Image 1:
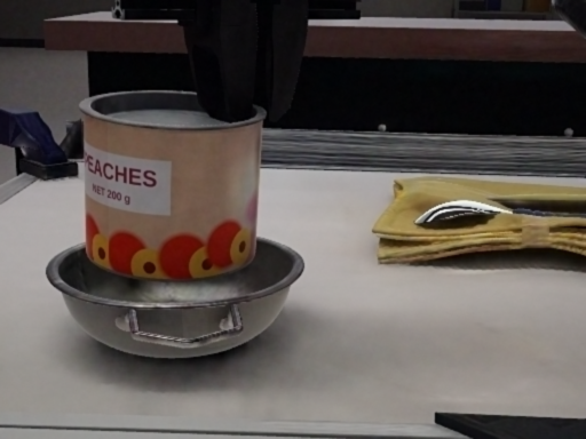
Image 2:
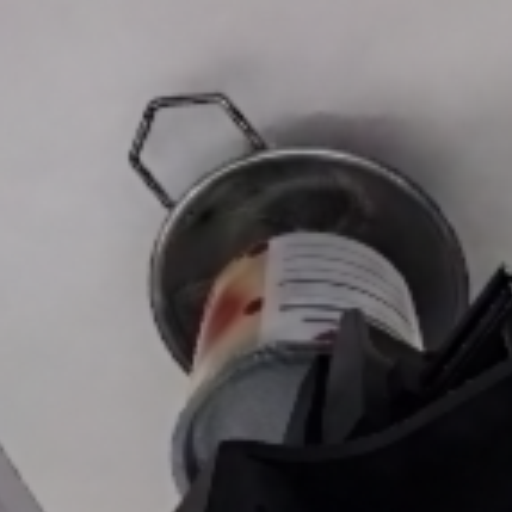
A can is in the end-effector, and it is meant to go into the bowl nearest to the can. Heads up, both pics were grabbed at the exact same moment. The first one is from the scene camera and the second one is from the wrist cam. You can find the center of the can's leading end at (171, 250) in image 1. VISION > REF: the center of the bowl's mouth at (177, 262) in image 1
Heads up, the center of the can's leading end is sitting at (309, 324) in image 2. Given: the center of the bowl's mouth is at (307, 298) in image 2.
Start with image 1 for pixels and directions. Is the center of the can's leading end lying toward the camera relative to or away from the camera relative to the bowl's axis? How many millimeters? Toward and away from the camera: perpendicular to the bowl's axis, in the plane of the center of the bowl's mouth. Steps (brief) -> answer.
Image 1: leading end at (171, 250), bowl at (177, 262)
Image 2: leading end at (309, 324), bowl at (307, 298)
Let g be the gap along the axis, d the offset away from image 1's camera, and s the offset to the right in image 1
s ≈ -2.0 mm
In image 1 it looks 4.6 mm out along the axis: 0.95 g + 0.3 d = 4.6
In image 2 it looks 7.6 mm out along the axis: 0.52 g - 0.65 d - 0.56 s = 7.6
Solving: g = 6.4 mm, d = -4.9 mm
Final answer: toward, 4.9 mm
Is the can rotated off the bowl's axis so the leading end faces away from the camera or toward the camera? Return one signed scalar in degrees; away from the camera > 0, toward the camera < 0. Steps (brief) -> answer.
If it were straight, the can would be seen about 73° from end-on
It's seen about 69° from end-on
Its tail end leans 73 - 69 = 4° toward the camera, so its leading end points away from the camera
Final answer: 4
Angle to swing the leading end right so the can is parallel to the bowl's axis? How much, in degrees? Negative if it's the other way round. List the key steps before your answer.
Leading end at (171, 250)
50 mm back along its center line: (174, 121)
If it were straight, that would be at (169, 119)
The difference has a component of 5.2 px right
At about 2.76 px/mm, that's 5.2 / 2.76 = 1.9 mm
Its tail end leans asin(1.9 / 50) = 2° that way, so its leading end points left
Final answer: 2
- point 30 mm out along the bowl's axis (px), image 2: (300, 356)
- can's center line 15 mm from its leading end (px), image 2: (309, 355)
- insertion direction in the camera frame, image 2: [0.06, -0.35, 0.94]
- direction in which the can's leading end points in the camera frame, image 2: [-0.01, -0.38, 0.93]
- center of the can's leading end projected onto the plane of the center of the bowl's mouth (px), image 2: (311, 312)
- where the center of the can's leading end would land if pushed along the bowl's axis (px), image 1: (171, 266)
